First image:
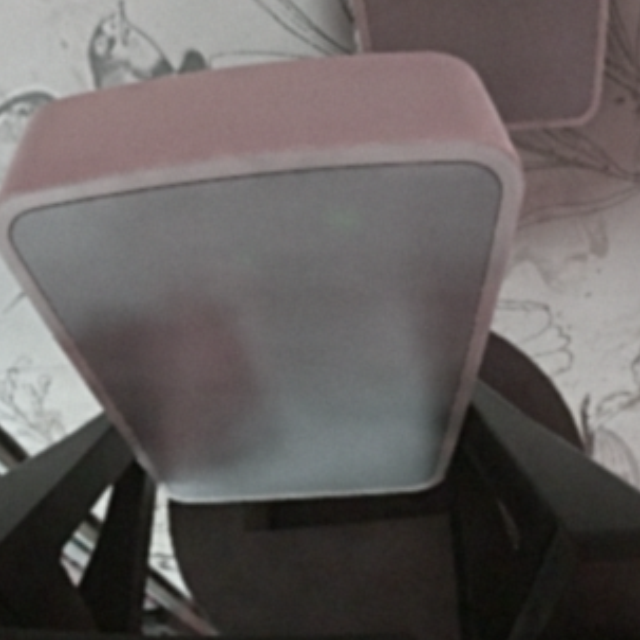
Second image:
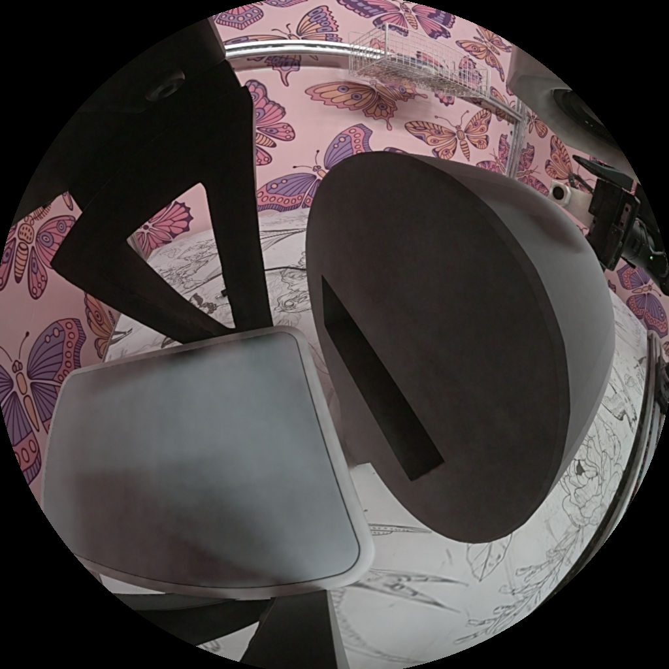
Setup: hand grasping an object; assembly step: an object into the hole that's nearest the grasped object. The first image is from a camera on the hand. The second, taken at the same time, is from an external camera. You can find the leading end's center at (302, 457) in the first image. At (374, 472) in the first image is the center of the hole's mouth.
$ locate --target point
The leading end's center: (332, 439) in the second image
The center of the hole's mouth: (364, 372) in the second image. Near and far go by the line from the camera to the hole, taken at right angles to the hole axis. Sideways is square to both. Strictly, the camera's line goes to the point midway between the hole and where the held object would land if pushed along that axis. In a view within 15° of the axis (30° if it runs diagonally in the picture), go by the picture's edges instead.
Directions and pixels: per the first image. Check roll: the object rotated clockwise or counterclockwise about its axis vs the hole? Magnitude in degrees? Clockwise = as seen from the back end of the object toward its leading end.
0°
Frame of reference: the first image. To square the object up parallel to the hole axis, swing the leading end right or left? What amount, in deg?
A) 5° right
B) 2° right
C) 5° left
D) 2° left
A
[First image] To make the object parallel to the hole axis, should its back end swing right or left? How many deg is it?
5° left
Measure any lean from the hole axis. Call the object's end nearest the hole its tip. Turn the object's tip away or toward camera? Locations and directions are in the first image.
toward
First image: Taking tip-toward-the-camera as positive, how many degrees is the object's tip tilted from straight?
-4 degrees
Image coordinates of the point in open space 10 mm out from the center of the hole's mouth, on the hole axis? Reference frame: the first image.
(371, 456)
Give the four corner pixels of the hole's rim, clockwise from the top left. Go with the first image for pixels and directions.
(245, 442), (496, 413), (514, 506), (243, 532)
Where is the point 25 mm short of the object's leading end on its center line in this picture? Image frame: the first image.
(293, 407)
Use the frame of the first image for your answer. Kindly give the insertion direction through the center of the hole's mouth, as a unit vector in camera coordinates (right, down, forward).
[0.27, 0.48, 0.84]
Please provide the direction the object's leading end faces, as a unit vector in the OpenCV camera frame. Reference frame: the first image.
[0.17, 0.44, 0.88]
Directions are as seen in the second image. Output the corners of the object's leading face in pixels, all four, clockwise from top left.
(304, 326), (382, 559), (364, 545), (307, 370)
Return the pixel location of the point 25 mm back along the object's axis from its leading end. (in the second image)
(237, 459)
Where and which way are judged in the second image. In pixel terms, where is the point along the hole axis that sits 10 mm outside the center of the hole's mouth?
(334, 383)
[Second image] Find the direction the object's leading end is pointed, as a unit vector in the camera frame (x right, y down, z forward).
[0.96, -0.18, 0.22]
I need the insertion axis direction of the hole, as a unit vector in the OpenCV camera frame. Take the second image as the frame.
[0.92, -0.29, 0.26]
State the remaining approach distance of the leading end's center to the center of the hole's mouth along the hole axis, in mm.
17.6 mm
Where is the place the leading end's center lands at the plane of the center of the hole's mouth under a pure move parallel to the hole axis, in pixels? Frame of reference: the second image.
(392, 414)
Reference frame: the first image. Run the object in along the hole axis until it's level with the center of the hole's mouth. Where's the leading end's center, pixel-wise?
(313, 486)
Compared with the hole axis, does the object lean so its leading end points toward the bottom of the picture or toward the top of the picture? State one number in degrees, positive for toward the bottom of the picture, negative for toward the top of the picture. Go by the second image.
+7
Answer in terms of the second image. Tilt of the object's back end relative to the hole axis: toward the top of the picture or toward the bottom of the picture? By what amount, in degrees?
7° up
